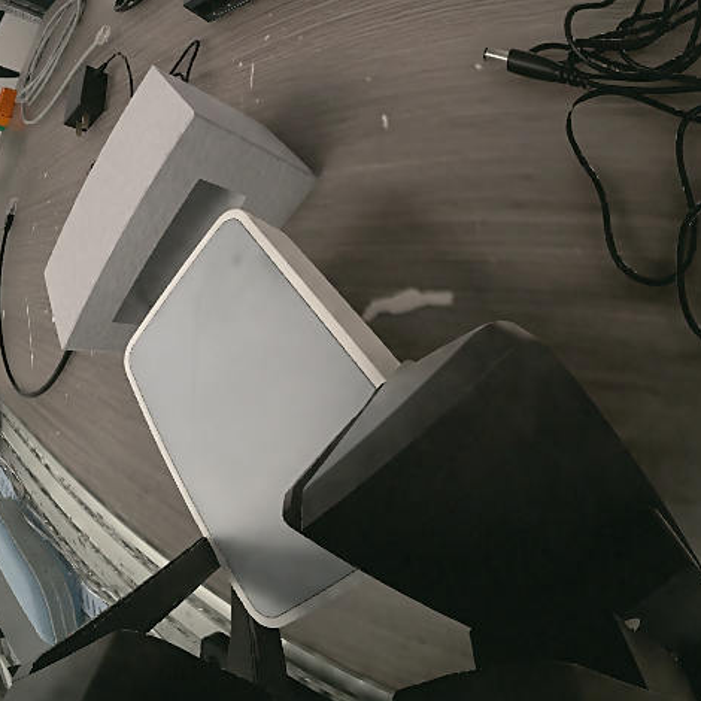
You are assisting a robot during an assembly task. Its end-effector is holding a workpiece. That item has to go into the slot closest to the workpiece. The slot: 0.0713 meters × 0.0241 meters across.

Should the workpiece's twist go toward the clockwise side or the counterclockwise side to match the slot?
counterclockwise

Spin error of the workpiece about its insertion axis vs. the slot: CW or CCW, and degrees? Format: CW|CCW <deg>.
CW 6

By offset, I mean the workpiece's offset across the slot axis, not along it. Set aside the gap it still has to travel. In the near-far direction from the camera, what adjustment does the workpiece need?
Move it farther from the camera.

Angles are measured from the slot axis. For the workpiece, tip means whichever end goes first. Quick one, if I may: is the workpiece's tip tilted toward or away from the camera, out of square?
Away

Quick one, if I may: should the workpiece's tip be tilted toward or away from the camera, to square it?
Toward

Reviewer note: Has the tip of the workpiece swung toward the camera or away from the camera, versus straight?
The tip has swung 3° away from the camera.
